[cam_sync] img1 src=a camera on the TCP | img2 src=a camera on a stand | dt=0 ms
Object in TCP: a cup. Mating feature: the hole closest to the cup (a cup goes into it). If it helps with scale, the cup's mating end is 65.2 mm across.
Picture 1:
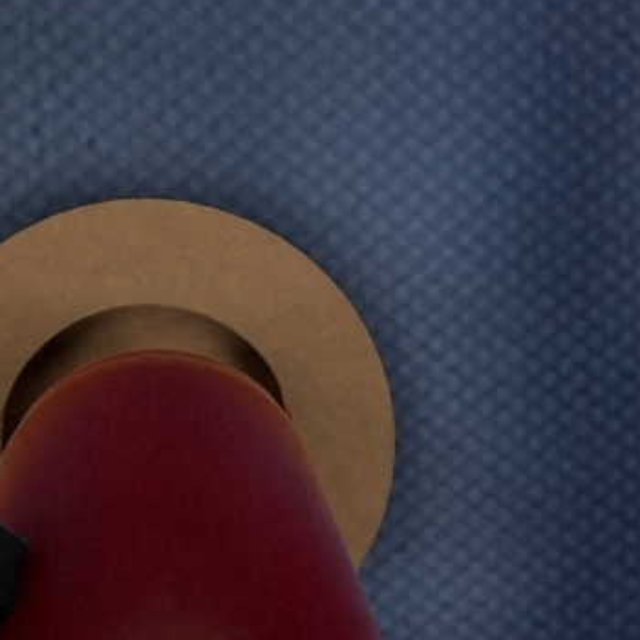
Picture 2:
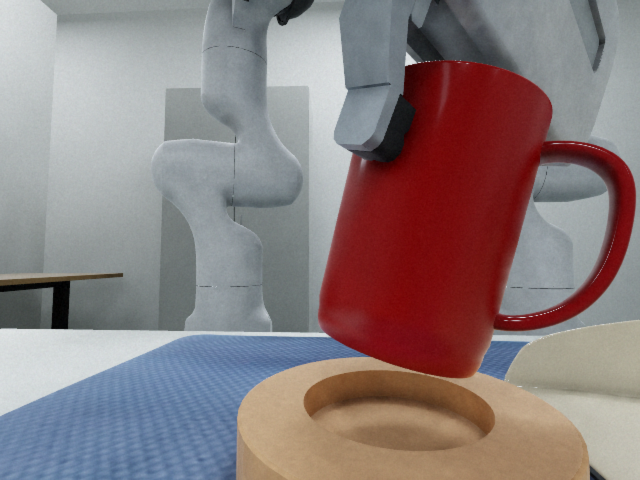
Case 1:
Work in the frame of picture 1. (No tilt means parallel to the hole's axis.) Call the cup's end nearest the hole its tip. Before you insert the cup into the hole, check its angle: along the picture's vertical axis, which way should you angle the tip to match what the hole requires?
Down
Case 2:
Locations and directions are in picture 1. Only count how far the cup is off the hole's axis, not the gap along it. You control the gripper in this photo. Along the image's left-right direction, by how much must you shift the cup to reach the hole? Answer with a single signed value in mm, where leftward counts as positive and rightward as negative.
+1.1 mm
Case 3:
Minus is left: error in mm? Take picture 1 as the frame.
1.1 mm
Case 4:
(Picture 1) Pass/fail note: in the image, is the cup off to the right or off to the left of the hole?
Off to the right
